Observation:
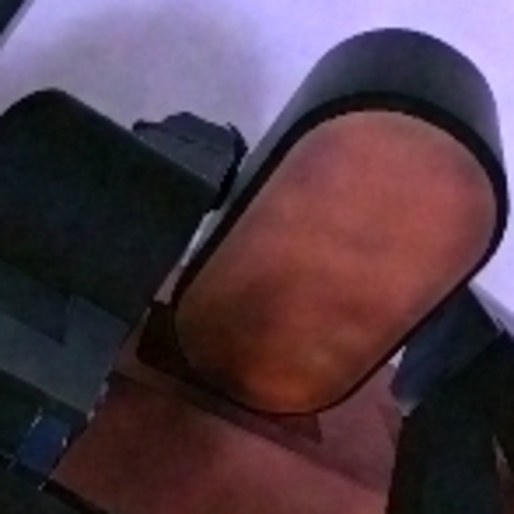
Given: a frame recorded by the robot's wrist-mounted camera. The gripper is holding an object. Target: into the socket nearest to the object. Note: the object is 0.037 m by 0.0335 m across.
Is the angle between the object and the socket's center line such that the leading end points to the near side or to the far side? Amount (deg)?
23 degrees to the far side
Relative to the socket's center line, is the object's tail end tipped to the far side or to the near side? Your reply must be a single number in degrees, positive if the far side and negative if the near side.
-23
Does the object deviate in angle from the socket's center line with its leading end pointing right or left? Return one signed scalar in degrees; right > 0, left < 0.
-10
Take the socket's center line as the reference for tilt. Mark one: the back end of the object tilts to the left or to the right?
right
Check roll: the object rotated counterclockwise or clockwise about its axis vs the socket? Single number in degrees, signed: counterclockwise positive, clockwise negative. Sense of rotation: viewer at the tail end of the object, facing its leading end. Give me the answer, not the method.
-3
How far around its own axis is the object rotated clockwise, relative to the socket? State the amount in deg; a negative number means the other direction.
3
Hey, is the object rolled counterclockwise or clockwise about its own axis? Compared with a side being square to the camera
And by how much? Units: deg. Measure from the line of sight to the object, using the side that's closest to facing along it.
14 degrees counterclockwise
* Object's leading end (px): (239, 338)
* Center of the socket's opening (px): (230, 364)
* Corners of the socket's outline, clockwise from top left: (154, 297), (306, 369), (324, 446), (133, 359)
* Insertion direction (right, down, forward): [-0.45, 0.89, 0.09]
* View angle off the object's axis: 49 degrees
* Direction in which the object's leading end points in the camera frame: [-0.51, 0.71, 0.48]
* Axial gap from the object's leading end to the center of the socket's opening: 7 mm
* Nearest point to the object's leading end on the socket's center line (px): (245, 336)
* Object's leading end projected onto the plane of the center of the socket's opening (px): (224, 367)
